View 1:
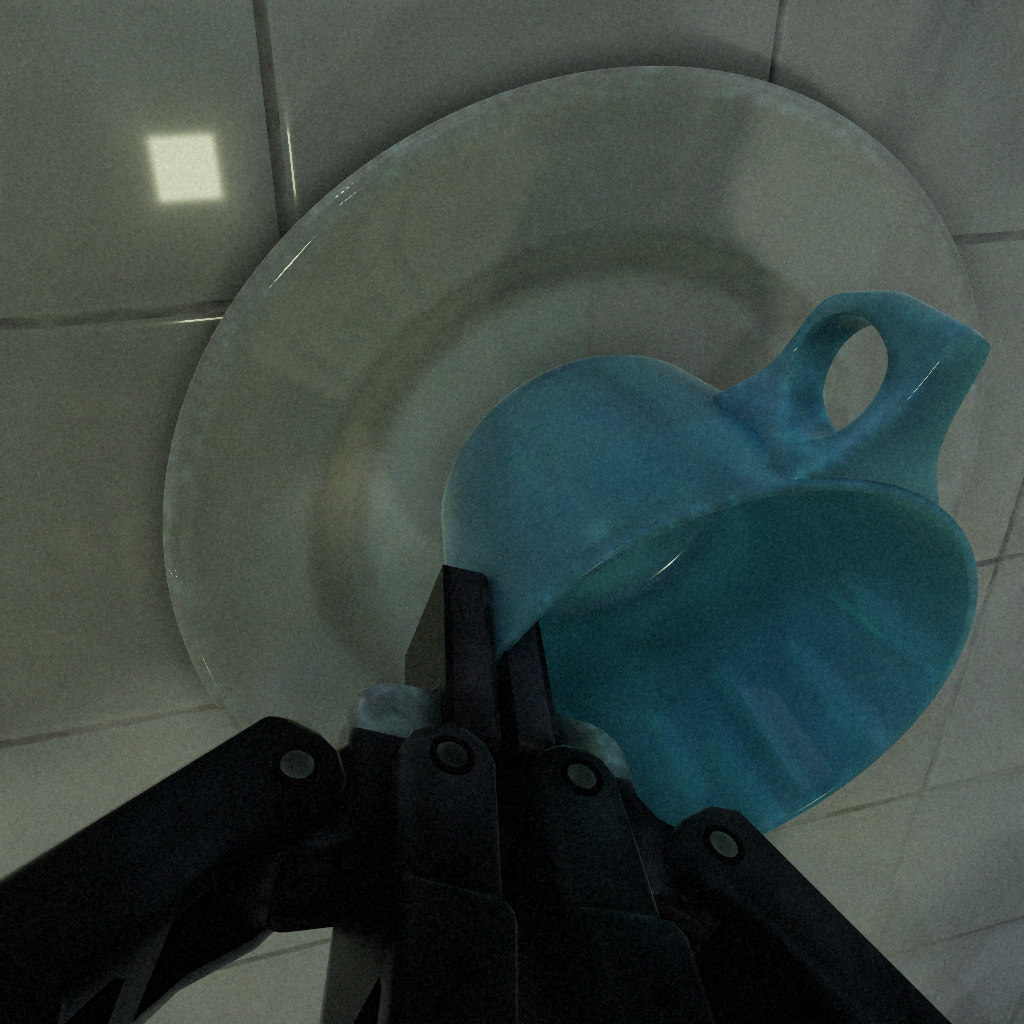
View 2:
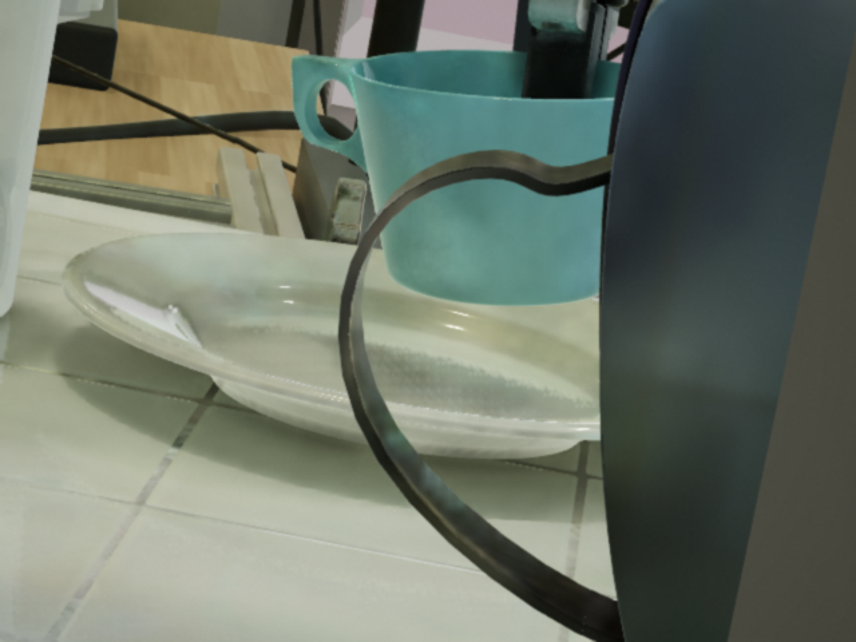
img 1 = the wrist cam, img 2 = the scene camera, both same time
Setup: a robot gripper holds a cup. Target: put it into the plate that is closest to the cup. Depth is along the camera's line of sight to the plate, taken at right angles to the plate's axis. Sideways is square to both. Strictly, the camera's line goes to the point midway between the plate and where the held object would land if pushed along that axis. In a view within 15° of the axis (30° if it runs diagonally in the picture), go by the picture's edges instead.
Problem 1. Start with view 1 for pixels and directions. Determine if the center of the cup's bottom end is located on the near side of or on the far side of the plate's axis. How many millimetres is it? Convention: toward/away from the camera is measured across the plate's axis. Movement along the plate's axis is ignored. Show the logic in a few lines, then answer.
View 1: leading end at (589, 487), plate at (613, 528)
View 2: leading end at (498, 282), plate at (415, 325)
Let g be the gap along the axis, d the offset away from view 1's camera, and s the offset to the right in view 1
s ≈ 0.9 mm
In view 1 it looks -10.4 mm out along the axis: 0.63 g + 0.77 d = -10.4
In view 2 it looks 17.4 mm out along the axis: 0.98 g - 0.11 d - 0.19 s = 17.4
Solving: g = 15.0 mm, d = -25.8 mm
Answer: 25.8 mm to the near side
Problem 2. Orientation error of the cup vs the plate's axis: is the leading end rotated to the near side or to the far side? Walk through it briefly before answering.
If it were straight, the cup would be seen about 37° from end-on
It's seen about 43° from end-on
Its tail end leans 43 - 37 = 6° to the far side, so its leading end points to the near side
Answer: Near side
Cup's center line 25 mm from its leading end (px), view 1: (634, 558)
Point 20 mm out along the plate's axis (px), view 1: (645, 573)
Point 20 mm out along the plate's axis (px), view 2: (426, 262)
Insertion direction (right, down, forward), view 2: [-0.17, 0.96, 0.22]
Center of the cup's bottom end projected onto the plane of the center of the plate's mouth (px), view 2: (489, 330)
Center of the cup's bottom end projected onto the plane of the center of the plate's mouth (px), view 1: (566, 456)
